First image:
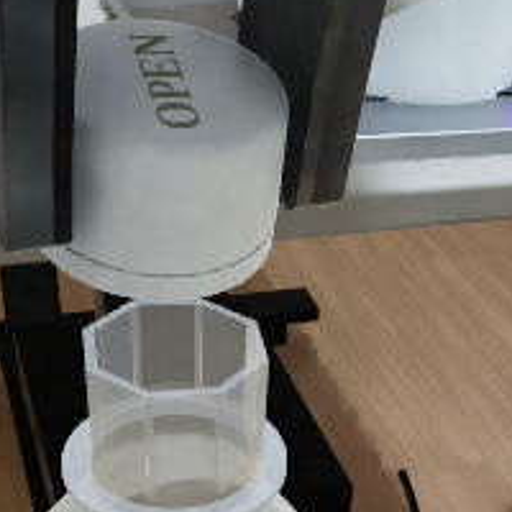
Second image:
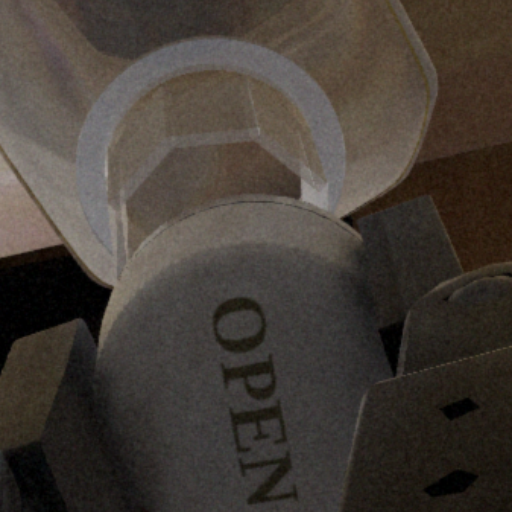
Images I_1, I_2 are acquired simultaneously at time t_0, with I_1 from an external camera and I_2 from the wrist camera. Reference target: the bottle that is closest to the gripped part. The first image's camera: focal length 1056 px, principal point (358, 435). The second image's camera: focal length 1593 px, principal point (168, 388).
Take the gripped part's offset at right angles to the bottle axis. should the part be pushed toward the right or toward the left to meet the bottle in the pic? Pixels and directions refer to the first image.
toward the right
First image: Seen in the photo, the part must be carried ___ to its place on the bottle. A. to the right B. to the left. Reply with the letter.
A
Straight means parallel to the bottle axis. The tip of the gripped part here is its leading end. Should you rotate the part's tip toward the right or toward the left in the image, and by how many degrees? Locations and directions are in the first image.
Toward the right, 4.5°
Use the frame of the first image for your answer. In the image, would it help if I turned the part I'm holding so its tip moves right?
Yes
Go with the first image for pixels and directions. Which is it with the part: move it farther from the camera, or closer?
Move it closer to the camera, 5.1 mm.
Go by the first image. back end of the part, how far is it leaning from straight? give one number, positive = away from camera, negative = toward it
-11.5°
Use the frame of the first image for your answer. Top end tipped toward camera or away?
toward
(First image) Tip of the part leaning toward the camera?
No
